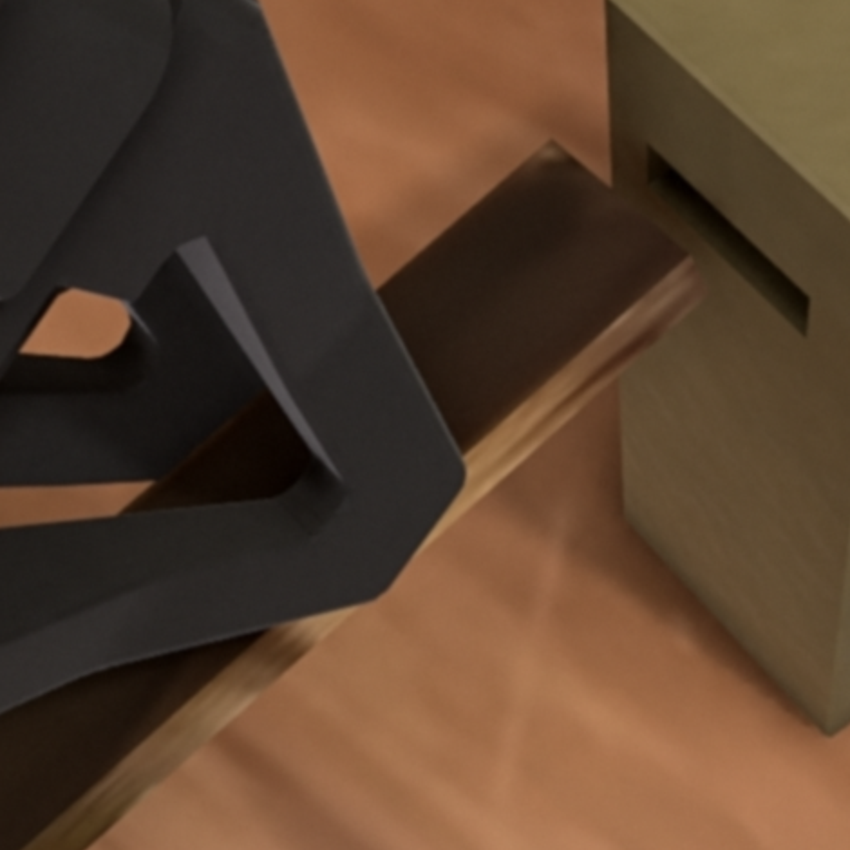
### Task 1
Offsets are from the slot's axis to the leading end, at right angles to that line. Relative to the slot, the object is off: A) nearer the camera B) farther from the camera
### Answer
B

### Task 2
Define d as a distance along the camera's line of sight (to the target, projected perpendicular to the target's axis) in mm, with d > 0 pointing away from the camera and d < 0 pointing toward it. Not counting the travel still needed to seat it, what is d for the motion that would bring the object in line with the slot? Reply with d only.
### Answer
-3.1

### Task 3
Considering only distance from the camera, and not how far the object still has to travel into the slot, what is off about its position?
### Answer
It is too far from the camera

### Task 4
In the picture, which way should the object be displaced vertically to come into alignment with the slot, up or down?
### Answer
Down

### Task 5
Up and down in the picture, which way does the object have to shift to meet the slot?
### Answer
Down

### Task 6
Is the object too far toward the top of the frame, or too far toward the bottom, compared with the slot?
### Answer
Too far toward the top

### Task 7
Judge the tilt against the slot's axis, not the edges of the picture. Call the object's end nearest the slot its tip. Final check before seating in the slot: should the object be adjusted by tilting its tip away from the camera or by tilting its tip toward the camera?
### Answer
It should be adjusted by tilting its tip 8° away from the camera.

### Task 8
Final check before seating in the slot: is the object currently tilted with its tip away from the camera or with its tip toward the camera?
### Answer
It is tilted with its tip 8° toward the camera.

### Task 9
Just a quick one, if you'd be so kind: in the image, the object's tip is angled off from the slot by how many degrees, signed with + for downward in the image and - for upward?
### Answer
-7°

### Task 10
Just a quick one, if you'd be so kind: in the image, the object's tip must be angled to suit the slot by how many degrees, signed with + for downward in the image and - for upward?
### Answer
+7°

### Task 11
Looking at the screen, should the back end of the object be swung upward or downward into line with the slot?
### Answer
upward
